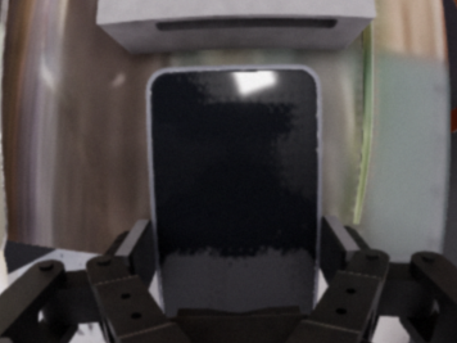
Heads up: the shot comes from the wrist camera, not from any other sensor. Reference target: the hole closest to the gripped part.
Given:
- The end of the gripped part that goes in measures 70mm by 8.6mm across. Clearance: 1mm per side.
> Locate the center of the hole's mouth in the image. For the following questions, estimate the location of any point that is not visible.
[246, 23]
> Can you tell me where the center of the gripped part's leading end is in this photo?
[233, 65]
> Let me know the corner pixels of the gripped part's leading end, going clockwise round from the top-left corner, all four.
[155, 67], [310, 63], [306, 66], [160, 69]
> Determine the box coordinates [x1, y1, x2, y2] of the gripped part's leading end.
[155, 63, 310, 69]
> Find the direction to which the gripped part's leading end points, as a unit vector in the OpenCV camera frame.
[-0.02, -1.00, -0.07]
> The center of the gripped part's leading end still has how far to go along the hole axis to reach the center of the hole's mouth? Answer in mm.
16 mm
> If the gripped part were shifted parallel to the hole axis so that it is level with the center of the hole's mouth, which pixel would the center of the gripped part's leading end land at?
[232, 29]
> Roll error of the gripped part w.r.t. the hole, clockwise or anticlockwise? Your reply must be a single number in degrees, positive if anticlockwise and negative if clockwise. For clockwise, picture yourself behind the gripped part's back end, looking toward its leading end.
-2
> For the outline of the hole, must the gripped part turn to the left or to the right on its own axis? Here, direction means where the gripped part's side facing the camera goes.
Left
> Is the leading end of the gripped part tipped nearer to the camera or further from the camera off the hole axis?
Nearer
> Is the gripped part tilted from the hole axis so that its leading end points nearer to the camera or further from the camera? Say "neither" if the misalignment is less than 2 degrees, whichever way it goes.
Nearer
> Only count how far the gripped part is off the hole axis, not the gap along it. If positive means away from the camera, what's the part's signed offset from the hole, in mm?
+7 mm
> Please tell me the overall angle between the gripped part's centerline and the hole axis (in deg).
5
